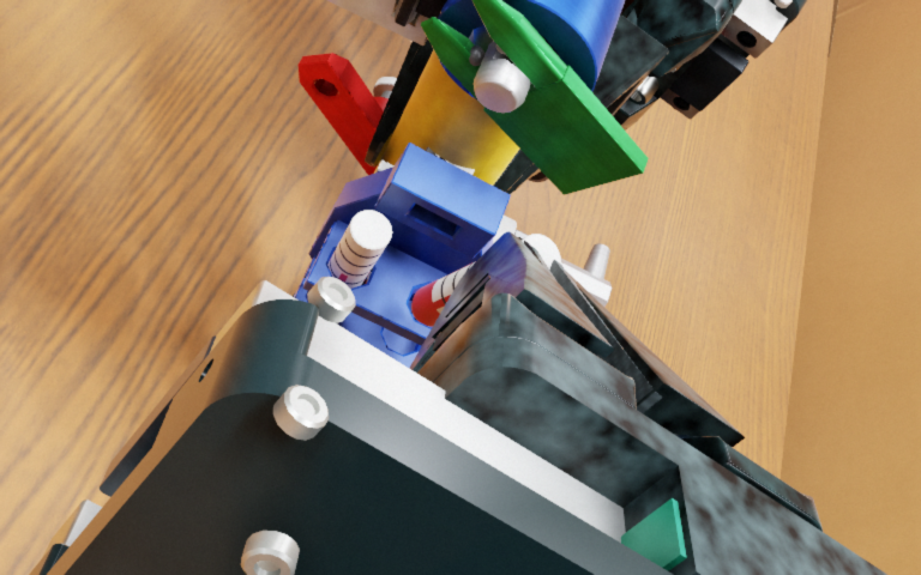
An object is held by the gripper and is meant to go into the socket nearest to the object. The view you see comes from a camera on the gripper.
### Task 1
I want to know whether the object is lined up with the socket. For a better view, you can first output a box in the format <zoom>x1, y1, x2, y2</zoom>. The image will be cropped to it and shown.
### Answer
<zoom>350, 240, 500, 390</zoom>
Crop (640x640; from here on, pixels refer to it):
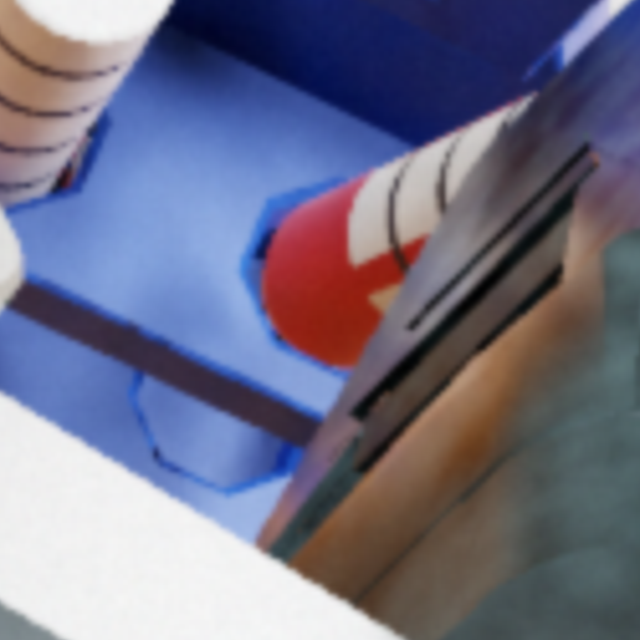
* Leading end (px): [319, 294]
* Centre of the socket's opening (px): [341, 278]
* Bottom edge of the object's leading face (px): [314, 368]
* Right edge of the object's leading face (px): [387, 306]
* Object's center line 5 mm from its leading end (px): [364, 274]
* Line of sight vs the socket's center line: 28°
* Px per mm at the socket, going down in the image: 17.4
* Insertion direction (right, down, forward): [-0.33, 0.36, 0.87]
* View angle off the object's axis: 29°
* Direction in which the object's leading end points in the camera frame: [-0.48, 0.22, 0.85]
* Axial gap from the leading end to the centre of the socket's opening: 9 mm
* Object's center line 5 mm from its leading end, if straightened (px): [349, 260]
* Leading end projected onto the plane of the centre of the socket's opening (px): [267, 353]
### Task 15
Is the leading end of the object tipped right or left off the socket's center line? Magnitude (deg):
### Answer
Left, 9°
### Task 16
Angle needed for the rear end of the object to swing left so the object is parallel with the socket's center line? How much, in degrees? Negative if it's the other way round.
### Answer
9
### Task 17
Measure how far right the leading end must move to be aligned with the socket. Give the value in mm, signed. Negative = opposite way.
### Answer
4
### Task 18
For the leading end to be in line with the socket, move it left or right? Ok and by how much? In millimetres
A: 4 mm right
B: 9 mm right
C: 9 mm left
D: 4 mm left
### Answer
A
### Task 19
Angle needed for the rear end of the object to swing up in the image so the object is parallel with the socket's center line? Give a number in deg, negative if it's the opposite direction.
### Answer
7
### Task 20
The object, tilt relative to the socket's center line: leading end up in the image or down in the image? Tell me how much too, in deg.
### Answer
Up, 7°
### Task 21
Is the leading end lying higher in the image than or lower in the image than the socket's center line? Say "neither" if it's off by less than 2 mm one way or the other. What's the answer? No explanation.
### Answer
Lower
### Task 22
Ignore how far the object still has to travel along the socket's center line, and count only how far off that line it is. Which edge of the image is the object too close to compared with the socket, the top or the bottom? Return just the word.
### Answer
bottom
